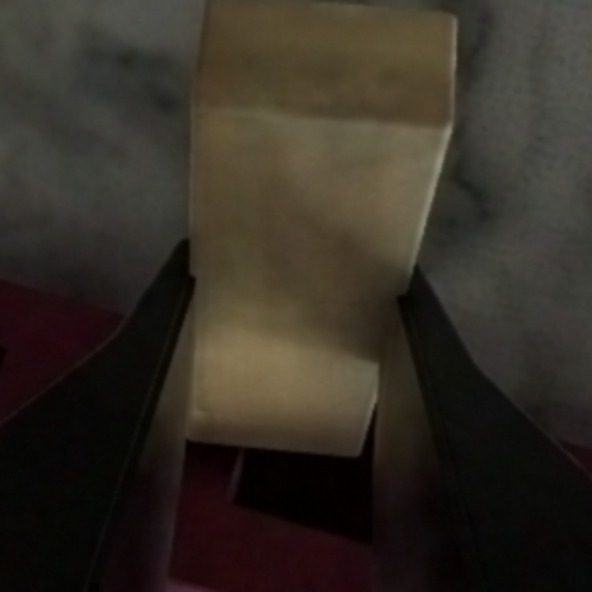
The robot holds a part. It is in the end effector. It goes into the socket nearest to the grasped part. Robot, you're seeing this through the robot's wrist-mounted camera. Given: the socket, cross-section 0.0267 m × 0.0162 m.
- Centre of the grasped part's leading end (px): (276, 407)
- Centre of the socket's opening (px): (328, 479)
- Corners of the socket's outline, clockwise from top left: (254, 406), (430, 457), (406, 555), (223, 500)
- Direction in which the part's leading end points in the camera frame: [0.01, 0.43, 0.90]
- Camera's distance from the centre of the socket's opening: 20.6 cm
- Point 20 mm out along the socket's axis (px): (351, 412)
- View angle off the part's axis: 26.6°
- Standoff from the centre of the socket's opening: 5.1 mm
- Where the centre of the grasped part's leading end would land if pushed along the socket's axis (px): (272, 423)
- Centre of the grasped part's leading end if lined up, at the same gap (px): (333, 463)

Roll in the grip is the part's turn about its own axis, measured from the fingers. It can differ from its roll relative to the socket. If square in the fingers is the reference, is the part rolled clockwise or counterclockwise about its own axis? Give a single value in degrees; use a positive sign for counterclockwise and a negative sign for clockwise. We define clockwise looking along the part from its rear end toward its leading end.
-0.7

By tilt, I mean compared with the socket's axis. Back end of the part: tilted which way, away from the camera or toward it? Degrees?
Toward the camera, 3.4°

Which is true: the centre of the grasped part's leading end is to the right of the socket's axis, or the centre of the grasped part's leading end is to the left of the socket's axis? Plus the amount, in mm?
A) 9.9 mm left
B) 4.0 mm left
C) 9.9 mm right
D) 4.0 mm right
A

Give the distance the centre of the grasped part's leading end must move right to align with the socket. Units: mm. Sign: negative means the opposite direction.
+9.9

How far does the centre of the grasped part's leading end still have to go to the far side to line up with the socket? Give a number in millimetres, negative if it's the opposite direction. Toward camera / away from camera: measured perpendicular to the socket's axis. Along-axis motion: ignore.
-6.2

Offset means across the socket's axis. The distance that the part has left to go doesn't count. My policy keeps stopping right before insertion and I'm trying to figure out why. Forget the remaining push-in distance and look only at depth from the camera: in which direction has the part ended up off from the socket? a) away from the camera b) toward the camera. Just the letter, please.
a

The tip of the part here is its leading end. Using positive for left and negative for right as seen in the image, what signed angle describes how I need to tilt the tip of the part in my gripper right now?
2.4°

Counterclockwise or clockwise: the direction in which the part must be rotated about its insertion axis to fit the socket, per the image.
clockwise

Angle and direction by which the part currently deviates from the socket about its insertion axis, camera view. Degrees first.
10.7° counterclockwise

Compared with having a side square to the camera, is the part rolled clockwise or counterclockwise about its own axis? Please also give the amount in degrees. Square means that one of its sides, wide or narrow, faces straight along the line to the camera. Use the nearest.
2.6° counterclockwise
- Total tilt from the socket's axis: 4.2°
